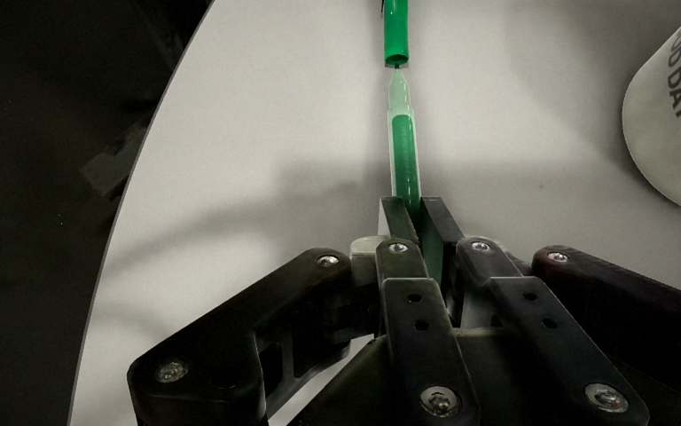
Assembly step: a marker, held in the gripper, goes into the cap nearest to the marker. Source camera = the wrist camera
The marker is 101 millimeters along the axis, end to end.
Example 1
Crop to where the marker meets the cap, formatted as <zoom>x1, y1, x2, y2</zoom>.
<zoom>340, 40, 440, 140</zoom>
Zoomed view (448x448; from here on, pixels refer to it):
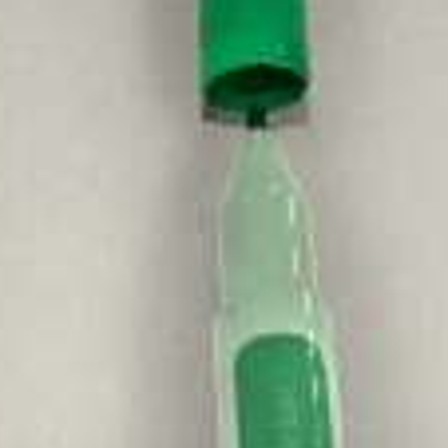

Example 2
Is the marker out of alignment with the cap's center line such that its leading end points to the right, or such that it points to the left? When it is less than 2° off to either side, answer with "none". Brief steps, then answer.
Leading end at (254, 95)
30 mm back along its center line: (275, 367)
If it were straight, that would be at (270, 405)
The difference has a component of 6.5 px to the right
At about 11.41 px/mm, that's 6.5 / 11.41 = 0.6 mm
Its back end leans asin(0.6 / 30) = 1° that way, so its leading end points to the left
Final answer: none

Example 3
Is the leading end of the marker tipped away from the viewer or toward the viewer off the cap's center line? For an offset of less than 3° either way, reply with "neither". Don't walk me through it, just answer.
Away

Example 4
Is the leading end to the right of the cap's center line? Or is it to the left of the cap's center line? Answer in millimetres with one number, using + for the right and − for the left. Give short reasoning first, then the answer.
Leading end at (254, 95), cap at (255, 88)
Gap along the axis ≈ 0.3 mm
Pushed straight in, it lands at (254, 92)
Its miss has a component of 1.0 px to the left
Scale that way ≈ 10.94 px/mm
Offset = 1.0 / 10.94 = 0.1 mm
Final answer: -0.1

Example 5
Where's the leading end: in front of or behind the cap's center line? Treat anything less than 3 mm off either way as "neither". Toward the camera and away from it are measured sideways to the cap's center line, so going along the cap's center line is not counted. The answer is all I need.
neither
